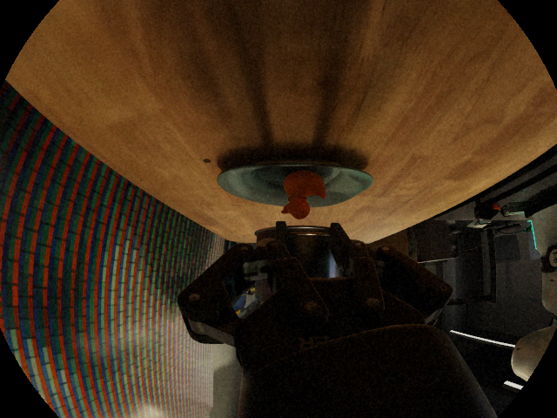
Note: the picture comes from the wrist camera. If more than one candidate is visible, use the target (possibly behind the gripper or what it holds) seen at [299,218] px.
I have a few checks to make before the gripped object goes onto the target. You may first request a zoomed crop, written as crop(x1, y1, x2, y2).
crop(230, 160, 370, 300)
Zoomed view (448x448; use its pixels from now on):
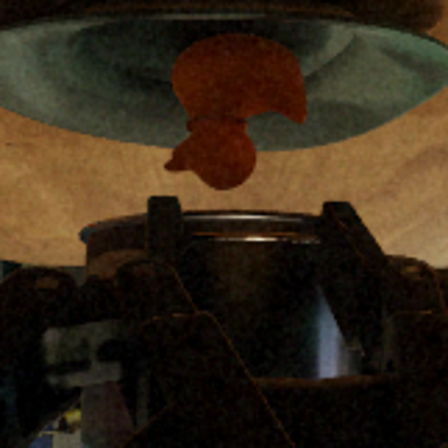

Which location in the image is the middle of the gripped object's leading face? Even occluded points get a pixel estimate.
[223, 237]

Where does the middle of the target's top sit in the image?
[223, 185]

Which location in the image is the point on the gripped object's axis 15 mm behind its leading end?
[222, 282]

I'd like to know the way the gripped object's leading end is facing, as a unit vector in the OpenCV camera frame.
[0.02, -0.96, 0.28]

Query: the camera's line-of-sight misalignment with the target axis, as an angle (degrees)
75°

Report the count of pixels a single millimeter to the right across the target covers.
2.9

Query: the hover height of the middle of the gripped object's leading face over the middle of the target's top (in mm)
18.5 mm

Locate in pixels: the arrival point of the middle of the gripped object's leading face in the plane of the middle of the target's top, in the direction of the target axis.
[223, 184]

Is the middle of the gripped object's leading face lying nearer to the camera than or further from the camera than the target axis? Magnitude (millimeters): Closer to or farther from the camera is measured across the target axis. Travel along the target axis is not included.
Can't tell exactly from this view: somewhere between 15.0 mm nearer and 1.0 mm further. A closer look or another angle would help.
